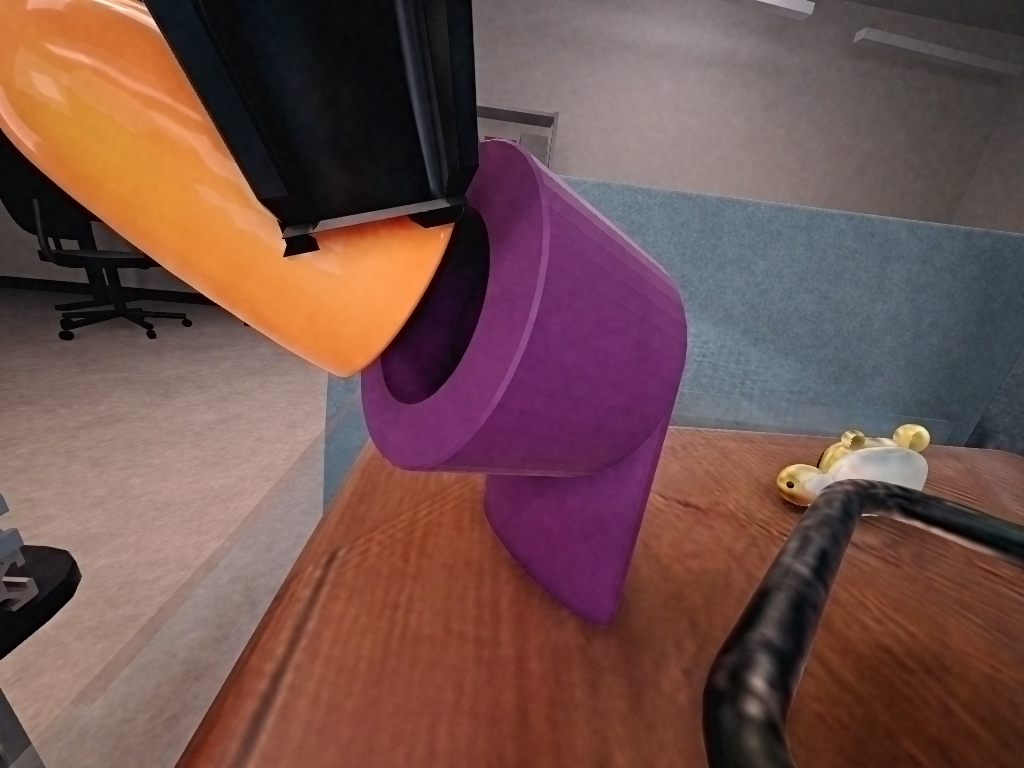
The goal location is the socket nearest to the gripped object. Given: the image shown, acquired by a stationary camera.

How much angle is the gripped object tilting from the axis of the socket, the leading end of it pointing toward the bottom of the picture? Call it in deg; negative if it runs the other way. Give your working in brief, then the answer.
Leading end at (398, 281)
30 mm back along its center line: (174, 142)
If it were straight, that would be at (154, 184)
The difference has a component of 48.3 px toward the top of the picture
At about 8.81 px/mm, that's 48.3 / 8.81 = 5.5 mm
Its back end leans asin(5.5 / 30) = 11° that way, so its leading end points toward the bottom of the picture
Answer: 11
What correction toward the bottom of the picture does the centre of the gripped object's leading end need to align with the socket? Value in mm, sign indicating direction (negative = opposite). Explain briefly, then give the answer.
Leading end at (398, 281), socket at (425, 303)
Gap along the axis ≈ 6.5 mm
Pushed straight in, it lands at (432, 294)
Its miss has a component of 11.1 px toward the top of the picture
Scale that way ≈ 5.54 px/mm
Offset = 11.1 / 5.54 = 2.0 mm
Answer: 2.0
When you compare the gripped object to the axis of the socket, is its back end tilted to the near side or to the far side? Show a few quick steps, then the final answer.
If it were straight, the gripped object would be seen about 70° from end-on
It's seen about 75° from end-on
Its back end leans 75 - 70 = 5° to the far side, so its leading end points to the near side
Answer: Far side
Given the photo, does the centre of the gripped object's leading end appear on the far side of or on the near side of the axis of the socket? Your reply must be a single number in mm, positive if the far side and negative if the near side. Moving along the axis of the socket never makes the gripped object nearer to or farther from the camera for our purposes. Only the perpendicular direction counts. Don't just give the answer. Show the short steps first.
Leading end at (398, 281), socket at (425, 303)
Gap along the axis ≈ 6.5 mm
Pushed straight in, it lands at (432, 294)
Its miss has a component of 3.7 px to the near side
Scale that way ≈ 2.4 px/mm
Offset = 3.7 / 2.4 = 1.5 mm
Answer: -1.5
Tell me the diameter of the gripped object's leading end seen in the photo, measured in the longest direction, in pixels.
220
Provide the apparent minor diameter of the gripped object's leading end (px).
63
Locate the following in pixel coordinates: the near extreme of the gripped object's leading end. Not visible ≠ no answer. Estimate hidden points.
(437, 292)
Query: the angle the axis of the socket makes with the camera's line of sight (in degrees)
65
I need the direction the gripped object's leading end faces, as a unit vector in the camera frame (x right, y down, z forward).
[0.70, 0.38, 0.61]
